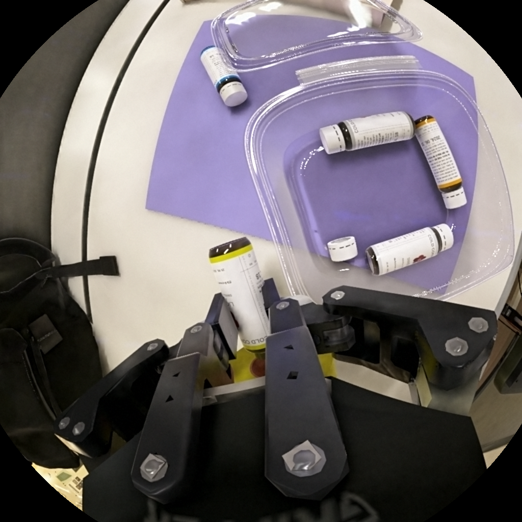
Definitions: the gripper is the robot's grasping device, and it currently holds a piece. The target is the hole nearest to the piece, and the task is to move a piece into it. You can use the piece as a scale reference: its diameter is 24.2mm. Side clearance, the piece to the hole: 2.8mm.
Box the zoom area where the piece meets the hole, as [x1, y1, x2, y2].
[160, 210, 380, 430]
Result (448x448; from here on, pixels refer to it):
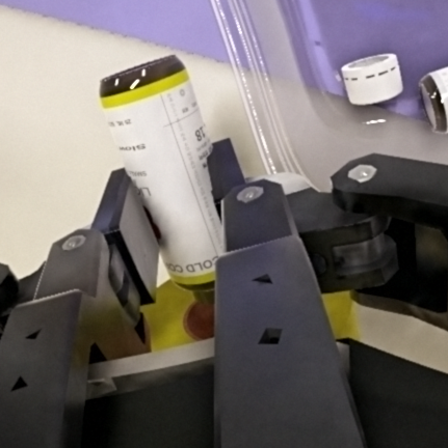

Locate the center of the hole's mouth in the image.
(231, 309)

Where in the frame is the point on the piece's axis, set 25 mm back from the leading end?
(191, 219)

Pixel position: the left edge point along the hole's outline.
(187, 324)

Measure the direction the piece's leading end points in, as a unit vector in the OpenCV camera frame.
[0.30, 0.94, 0.18]

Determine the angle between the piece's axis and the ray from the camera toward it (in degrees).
56

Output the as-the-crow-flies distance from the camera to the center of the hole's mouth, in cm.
14.1 cm

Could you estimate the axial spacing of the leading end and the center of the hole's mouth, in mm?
10.0

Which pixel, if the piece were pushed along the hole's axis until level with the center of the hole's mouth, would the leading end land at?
(226, 311)

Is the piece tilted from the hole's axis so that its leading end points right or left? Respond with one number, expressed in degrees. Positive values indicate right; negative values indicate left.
1

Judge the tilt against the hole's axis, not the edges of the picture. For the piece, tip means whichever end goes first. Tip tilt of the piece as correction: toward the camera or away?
As correction, the tip should be tilted 2° toward the camera.

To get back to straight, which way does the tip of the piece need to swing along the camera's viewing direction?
Toward the camera

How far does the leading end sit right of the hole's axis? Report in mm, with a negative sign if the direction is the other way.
-1.8

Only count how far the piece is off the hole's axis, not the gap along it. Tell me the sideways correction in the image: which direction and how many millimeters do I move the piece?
Right, 1.8 mm

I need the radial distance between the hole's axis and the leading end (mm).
1.8
